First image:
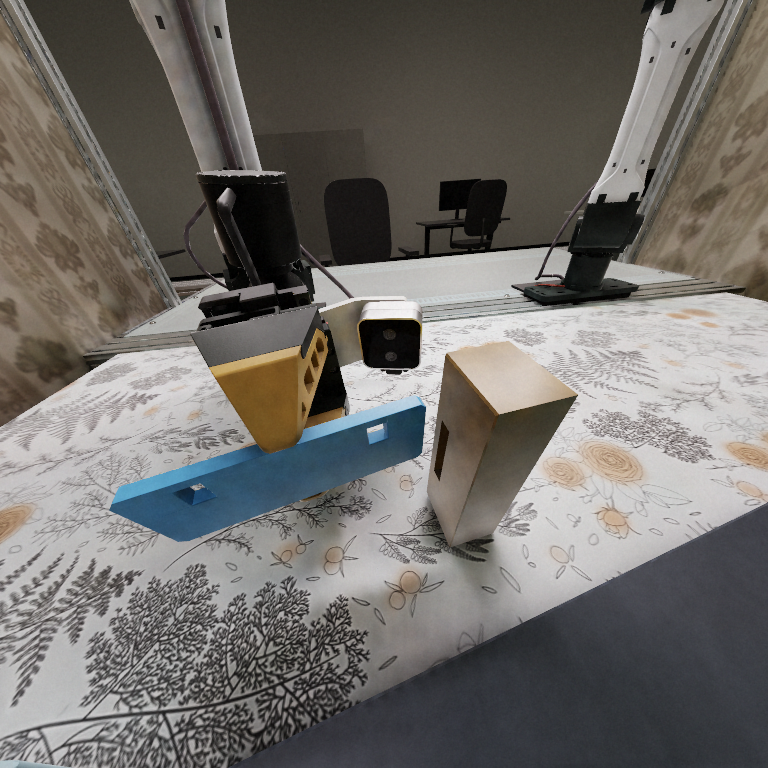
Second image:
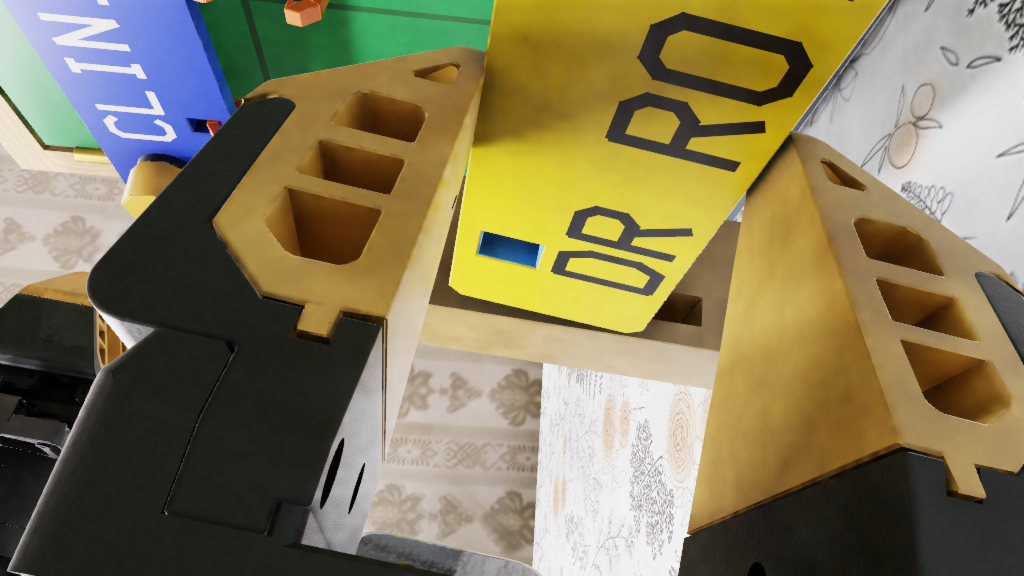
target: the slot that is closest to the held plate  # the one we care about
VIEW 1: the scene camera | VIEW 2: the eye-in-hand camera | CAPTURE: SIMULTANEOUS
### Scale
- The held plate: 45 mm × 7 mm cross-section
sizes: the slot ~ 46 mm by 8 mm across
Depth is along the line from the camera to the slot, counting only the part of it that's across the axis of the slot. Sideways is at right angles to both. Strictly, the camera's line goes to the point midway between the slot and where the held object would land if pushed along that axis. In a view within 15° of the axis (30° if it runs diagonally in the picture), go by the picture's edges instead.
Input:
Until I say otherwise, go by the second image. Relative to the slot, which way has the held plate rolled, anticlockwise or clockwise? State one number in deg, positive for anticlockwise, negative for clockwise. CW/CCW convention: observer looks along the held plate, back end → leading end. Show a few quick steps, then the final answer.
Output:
Across its leading end, its midline runs from [457, 279] to [634, 321]
Matched to the slot, that would run from [456, 284] to [634, 316]
So it's rolled about 4° clockwise
=> -4
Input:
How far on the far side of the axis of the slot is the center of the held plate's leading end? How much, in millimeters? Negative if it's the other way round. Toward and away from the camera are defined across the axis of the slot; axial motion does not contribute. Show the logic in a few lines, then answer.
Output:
The second image: leading end at [546, 300], slot at [610, 297]
The first image: leading end at [421, 427], slot at [440, 453]
Let g be the gap along the axis, d the offset away from the second image's camera, and s the offset to the right in the second image
s ≈ -13.4 mm
In the second image it looks -8.1 mm out along the axis: 0.43 g + 0.9 d + 0.07 s = -8.1
In the first image it looks 5.4 mm out along the axis: 0.95 g - 0.07 d + 0.31 s = 5.4
Solving: g = 9.1 mm, d = -12.3 mm
=> -12.3
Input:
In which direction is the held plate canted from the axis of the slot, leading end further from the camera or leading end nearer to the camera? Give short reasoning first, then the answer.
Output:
Leading end at [546, 300]
50 mm back along its center line: [600, 175]
If it were straight, that would be at [587, 192]
The difference has a component of 21.9 px further from the camera
At about 5.01 px/mm, that's 21.9 / 5.01 = 4.4 mm
Its back end leans asin(4.4 / 50) = 5° that way, so its leading end points nearer to the camera
=> nearer
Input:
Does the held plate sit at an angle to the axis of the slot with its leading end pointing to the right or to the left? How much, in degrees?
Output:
1 degree left
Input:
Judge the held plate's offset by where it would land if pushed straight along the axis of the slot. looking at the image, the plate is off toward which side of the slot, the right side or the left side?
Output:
the left side
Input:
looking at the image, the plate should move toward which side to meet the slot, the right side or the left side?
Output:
the right side
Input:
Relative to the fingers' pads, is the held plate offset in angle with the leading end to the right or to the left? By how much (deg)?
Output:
0 degrees
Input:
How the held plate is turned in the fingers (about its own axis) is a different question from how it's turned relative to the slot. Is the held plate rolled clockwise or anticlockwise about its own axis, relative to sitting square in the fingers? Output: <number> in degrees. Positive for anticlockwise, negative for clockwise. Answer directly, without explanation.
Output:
0
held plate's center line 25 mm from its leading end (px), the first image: [375, 442]
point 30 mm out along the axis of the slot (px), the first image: [387, 467]
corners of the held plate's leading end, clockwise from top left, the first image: [420, 394], [426, 405], [422, 454], [417, 444]
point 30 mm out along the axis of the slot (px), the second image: [641, 243]
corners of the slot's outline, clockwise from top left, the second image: [520, 267], [702, 297], [701, 327], [516, 297]
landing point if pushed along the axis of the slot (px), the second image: [541, 314]
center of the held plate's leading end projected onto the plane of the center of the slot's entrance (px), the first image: [437, 423]
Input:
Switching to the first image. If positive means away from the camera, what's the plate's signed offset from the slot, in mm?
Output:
-9.4 mm
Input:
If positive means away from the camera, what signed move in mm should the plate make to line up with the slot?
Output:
+9.4 mm
